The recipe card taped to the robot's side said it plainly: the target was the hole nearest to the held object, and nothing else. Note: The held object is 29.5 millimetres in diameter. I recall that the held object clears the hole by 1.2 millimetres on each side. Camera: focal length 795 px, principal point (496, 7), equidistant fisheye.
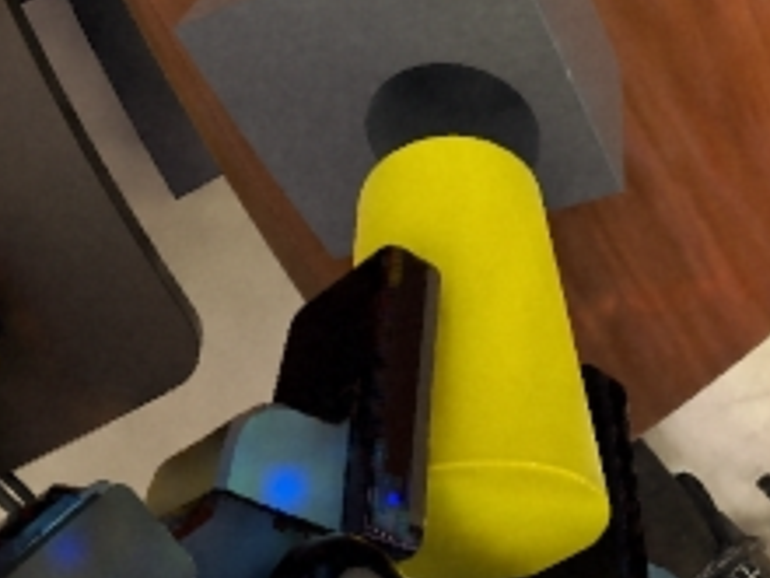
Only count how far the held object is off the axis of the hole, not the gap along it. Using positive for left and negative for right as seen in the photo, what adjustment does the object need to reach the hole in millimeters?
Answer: +3 mm
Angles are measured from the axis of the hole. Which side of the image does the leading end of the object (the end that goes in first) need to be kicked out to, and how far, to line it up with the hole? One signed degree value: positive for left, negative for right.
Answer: -10°
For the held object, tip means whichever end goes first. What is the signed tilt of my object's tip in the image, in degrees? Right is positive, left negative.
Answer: -10°
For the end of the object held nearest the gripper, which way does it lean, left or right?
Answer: right
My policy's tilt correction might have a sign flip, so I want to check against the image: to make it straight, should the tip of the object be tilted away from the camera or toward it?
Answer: The tip should be tilted toward the camera.
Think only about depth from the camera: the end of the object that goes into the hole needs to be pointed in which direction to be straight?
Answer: Toward the camera
